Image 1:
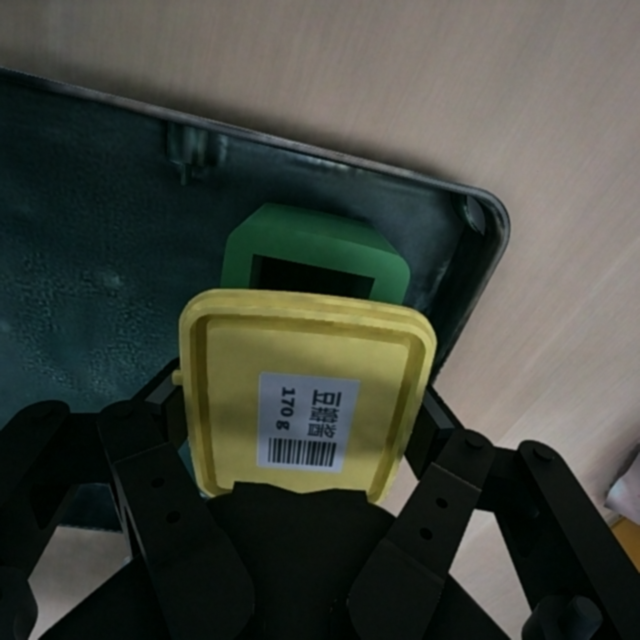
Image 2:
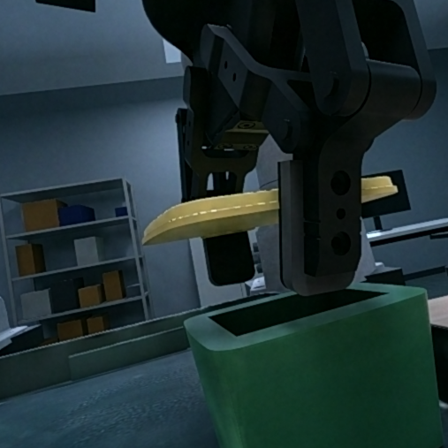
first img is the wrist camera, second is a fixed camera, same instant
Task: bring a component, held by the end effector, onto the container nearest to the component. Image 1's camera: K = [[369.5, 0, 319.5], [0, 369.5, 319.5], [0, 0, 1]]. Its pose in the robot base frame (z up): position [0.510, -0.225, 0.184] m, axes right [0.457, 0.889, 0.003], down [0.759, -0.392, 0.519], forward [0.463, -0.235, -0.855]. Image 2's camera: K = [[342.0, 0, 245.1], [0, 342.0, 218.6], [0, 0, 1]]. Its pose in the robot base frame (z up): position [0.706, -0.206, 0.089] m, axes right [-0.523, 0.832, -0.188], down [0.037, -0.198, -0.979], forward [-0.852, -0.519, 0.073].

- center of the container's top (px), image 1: x=303, y=335
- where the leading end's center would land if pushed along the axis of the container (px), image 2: x=277, y=310
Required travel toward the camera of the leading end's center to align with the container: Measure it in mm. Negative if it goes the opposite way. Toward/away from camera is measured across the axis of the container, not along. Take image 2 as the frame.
-3
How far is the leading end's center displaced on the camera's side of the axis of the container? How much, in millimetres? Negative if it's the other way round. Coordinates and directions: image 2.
+3
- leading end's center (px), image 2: x=261, y=223
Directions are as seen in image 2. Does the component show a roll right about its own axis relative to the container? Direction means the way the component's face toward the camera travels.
yes
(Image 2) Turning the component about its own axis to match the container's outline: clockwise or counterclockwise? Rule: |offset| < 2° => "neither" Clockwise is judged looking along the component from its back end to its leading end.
clockwise
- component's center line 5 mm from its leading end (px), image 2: x=258, y=211
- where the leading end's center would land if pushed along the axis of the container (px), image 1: x=300, y=349
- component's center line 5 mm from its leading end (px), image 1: x=295, y=423
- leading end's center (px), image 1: x=296, y=411
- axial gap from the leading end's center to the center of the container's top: 35 mm
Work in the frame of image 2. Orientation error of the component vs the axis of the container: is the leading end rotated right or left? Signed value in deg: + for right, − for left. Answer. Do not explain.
0
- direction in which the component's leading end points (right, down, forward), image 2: [0.19, 0.98, -0.08]
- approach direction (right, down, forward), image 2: [0.19, 0.98, -0.07]
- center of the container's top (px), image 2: x=292, y=306
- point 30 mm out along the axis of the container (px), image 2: x=278, y=232
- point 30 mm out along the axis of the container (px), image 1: x=300, y=386
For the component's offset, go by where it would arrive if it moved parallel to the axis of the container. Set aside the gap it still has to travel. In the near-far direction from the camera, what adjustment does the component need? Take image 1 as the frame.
Move it nearer the camera.
